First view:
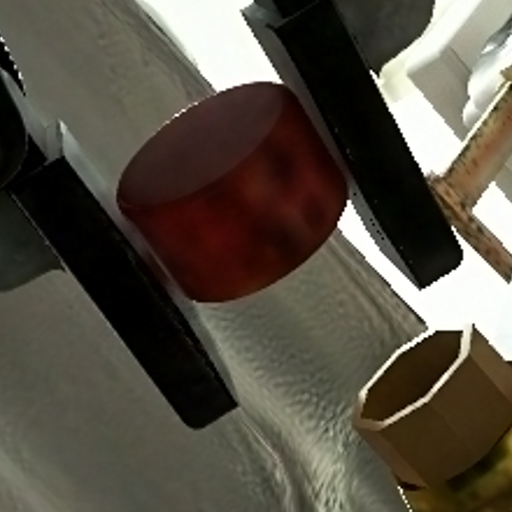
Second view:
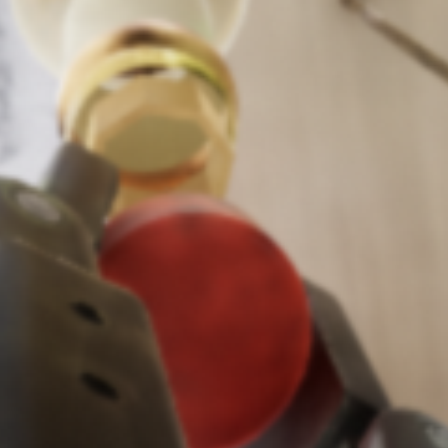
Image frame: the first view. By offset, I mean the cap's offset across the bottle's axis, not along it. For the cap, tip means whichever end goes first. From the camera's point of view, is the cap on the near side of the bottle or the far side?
The far side.

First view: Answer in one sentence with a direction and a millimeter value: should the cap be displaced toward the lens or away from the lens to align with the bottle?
It should be displaced 3.1 mm toward the lens.

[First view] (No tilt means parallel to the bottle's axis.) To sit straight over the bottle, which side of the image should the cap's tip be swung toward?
Right

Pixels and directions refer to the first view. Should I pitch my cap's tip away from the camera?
No.

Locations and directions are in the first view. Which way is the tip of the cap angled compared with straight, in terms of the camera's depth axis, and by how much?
Away from the camera, 17°

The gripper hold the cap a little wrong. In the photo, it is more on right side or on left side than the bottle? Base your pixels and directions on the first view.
Left side

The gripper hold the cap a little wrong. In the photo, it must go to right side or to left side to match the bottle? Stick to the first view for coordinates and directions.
Right side
